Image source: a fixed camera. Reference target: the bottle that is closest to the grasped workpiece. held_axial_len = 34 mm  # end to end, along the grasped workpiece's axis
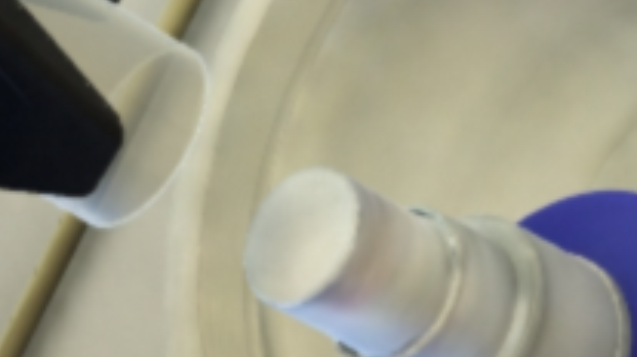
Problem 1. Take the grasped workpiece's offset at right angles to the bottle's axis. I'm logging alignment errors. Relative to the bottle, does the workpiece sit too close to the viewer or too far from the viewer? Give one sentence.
It sits too close to the viewer.
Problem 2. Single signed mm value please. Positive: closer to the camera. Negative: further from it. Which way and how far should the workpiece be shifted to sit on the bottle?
-1.7
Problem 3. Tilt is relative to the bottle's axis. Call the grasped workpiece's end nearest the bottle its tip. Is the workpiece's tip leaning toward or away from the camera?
It's leaning toward the camera.
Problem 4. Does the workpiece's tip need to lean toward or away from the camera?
It needs to lean away from the camera.
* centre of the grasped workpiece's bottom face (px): [141, 136]
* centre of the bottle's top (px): [297, 234]
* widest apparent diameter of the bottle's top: 151 px
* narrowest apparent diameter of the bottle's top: 101 px
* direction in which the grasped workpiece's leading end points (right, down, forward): [0.71, 0.45, 0.55]
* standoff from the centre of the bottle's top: 28.9 mm
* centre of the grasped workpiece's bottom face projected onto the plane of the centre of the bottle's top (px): [311, 229]
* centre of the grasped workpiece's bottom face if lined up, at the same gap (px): [127, 141]
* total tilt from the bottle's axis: 11.0°
